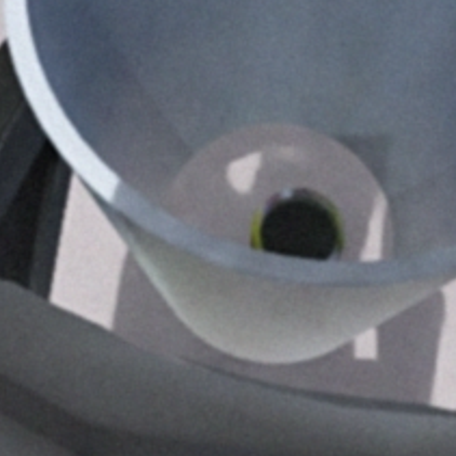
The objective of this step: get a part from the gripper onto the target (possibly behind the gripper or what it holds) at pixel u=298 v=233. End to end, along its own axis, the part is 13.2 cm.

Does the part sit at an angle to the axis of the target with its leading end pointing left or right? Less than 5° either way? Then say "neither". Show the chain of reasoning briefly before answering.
Leading end at (276, 236)
50 mm back along its center line: (288, 182)
If it were straight, that would be at (285, 182)
The difference has a component of 2.4 px right
At about 5.56 px/mm, that's 2.4 / 5.56 = 0.4 mm
Its tail end leans asin(0.4 / 50) = 0° that way
=> neither
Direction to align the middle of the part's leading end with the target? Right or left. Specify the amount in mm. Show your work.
Leading end at (276, 236), target at (298, 233)
Gap along the axis ≈ 2.2 mm
Pushed straight on, it lands at (276, 237)
Its miss has a component of 22.3 px left
Scale that way ≈ 4.16 px/mm
Offset = 22.3 / 4.16 = 5.4 mm
=> 5.4 mm right
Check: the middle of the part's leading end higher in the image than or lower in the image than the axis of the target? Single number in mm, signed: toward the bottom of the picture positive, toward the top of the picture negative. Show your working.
Leading end at (276, 236), target at (298, 233)
Gap along the axis ≈ 2.2 mm
Pushed straight on, it lands at (276, 237)
Its miss has a component of 5.0 px toward the bottom of the picture
Scale that way ≈ 4.09 px/mm
Offset = 5.0 / 4.09 = 1.2 mm
=> 1.2
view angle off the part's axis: 11°
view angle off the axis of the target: 12°
